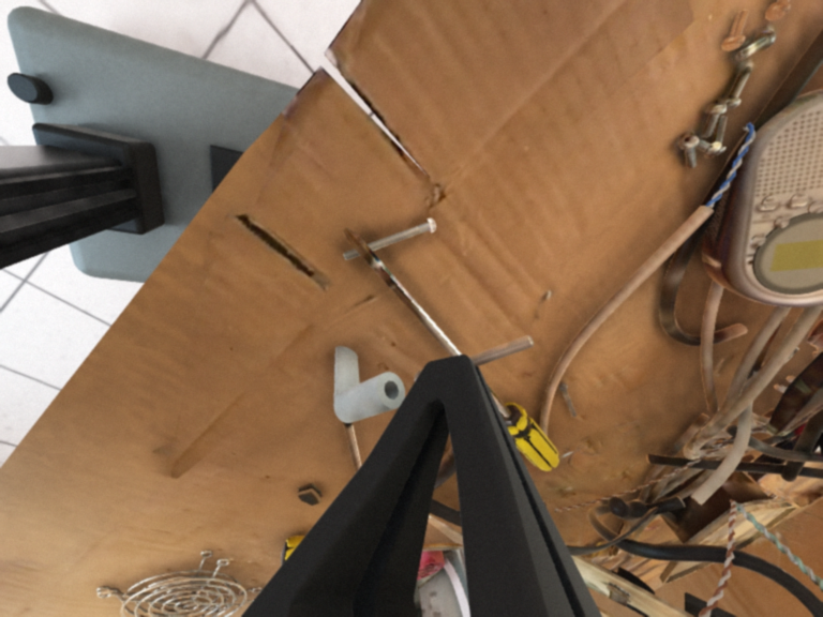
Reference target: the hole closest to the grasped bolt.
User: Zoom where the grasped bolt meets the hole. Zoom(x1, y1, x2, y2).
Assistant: zoom(350, 310, 510, 470)
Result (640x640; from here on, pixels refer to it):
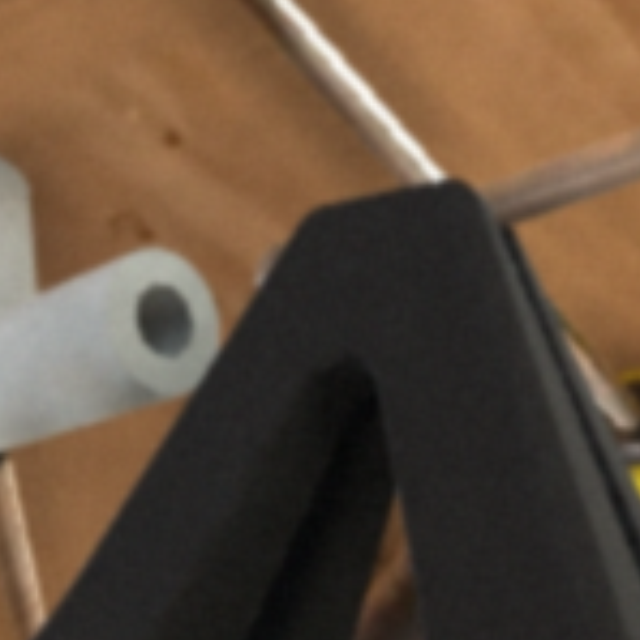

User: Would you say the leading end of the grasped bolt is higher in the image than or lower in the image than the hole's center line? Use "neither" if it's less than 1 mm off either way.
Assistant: neither

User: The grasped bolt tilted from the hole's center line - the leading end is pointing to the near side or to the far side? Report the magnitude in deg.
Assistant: Near side, 14 degrees

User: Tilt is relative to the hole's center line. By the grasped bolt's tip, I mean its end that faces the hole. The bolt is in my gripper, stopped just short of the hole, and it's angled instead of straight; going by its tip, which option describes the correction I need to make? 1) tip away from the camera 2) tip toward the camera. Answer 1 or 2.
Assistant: 1

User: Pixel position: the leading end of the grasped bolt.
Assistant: (266, 287)

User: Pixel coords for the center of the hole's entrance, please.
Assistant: (165, 319)

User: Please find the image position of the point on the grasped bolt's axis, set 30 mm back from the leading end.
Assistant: (617, 159)

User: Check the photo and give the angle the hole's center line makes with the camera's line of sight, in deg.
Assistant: 42 degrees

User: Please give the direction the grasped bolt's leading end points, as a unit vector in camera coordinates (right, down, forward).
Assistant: [-0.81, 0.41, 0.42]

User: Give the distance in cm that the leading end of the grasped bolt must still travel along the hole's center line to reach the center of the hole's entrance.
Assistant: 1.27 cm

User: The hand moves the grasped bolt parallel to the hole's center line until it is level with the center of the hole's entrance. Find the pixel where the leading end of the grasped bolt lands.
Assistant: (165, 324)
